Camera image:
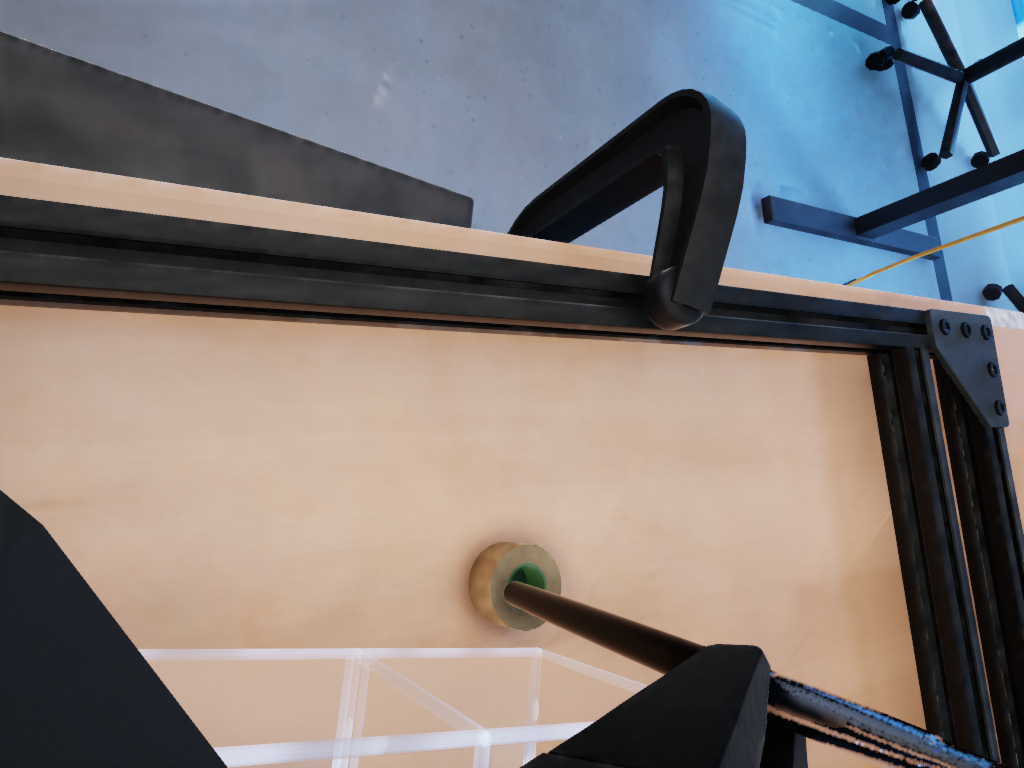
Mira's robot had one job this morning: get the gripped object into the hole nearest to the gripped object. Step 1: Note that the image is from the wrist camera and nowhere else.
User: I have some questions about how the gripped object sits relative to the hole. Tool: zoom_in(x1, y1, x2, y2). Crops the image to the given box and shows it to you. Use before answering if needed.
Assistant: zoom_in(430, 540, 590, 700)
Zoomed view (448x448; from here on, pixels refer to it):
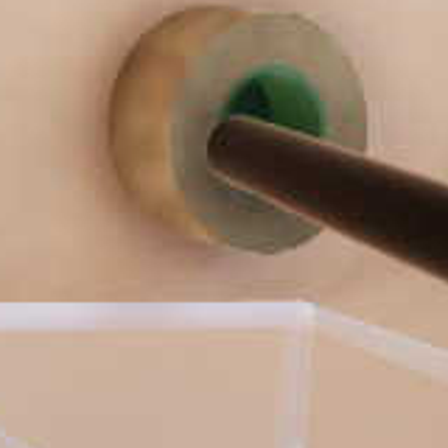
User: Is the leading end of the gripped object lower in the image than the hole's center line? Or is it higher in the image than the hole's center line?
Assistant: lower
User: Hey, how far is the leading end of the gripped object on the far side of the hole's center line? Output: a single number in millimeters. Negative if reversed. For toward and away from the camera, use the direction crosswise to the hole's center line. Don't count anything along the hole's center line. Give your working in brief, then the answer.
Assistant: Leading end at [227, 144], hole at [271, 131]
Gap along the axis ≈ 1.7 mm
Pushed straight in, it lands at [219, 143]
Its miss has a component of 49.2 px closer to the camera
Scale that way ≈ 8.19 px/mm
Offset = 49.2 / 8.19 = 6.0 mm
=> -6.0
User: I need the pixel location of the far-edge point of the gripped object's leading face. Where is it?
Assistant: [254, 150]
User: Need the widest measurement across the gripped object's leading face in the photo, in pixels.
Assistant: 66 px
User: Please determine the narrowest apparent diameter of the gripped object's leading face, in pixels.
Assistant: 55 px
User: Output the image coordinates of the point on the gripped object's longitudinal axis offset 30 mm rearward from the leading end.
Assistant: [385, 209]
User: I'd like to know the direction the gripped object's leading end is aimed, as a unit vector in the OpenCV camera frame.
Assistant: [-0.47, 0.09, 0.88]
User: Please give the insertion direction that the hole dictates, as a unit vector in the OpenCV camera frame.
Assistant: [-0.49, 0.17, 0.86]
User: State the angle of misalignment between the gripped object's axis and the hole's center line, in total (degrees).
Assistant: 5°
